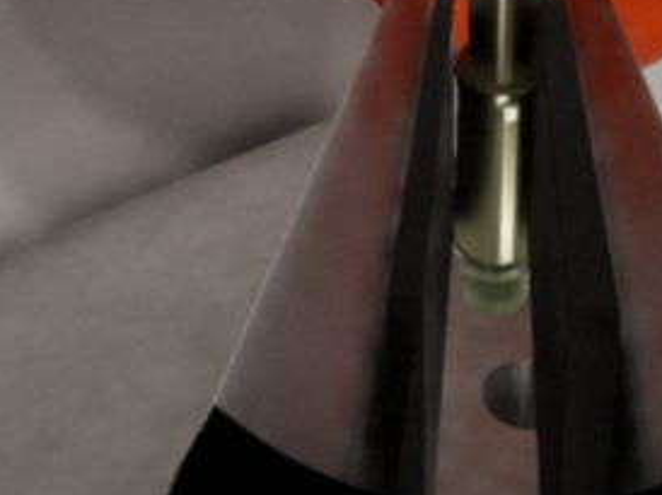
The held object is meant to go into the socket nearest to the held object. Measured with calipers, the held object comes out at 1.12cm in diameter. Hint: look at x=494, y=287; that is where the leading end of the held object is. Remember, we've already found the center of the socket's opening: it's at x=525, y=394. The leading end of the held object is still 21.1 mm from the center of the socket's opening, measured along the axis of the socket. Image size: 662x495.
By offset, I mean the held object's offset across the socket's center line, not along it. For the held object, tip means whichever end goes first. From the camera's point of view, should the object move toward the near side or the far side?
Toward the far side.
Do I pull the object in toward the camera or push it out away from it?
Push it out away from the camera, 2.9 mm.
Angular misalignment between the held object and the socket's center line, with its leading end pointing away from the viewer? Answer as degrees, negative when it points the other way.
+17
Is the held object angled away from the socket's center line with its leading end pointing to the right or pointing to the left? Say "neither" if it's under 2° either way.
neither
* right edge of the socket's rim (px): x=569, y=399
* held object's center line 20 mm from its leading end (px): x=497, y=192
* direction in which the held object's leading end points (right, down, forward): [0.05, 0.71, 0.70]
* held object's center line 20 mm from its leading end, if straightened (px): x=501, y=156
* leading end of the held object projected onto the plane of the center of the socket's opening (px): x=487, y=406
